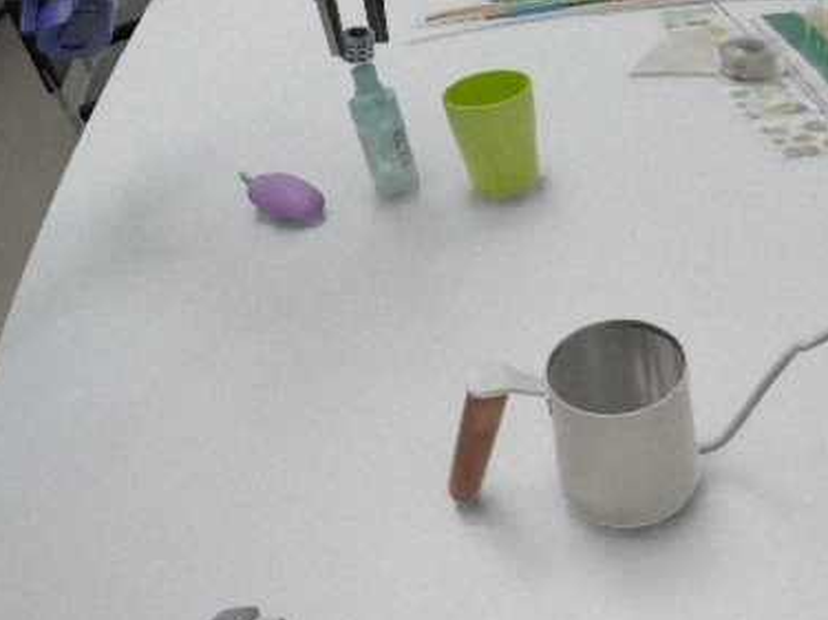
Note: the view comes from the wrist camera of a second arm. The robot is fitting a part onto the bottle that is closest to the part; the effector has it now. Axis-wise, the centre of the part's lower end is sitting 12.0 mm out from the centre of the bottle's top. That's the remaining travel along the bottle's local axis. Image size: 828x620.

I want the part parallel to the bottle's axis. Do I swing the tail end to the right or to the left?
Left
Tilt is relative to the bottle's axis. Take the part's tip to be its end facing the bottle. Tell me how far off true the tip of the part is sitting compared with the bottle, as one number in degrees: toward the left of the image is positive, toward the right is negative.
14°
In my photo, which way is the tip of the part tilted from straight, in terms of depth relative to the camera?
Away from the camera
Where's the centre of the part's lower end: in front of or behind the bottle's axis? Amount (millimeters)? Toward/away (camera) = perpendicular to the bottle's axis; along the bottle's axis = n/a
Can't tell exactly from this view: probably between 12.0 mm in front and 10.0 mm behind. I'd look again from closer, or from another side.
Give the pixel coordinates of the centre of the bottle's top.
(362, 67)
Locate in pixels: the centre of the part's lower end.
(357, 55)
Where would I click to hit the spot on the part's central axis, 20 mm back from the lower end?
(358, 35)
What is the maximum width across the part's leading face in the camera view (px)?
34 px
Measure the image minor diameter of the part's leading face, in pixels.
17 px
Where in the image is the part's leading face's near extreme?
(359, 64)
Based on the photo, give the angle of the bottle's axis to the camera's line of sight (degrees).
69°
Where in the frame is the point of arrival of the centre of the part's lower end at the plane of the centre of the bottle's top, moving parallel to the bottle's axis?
(361, 68)
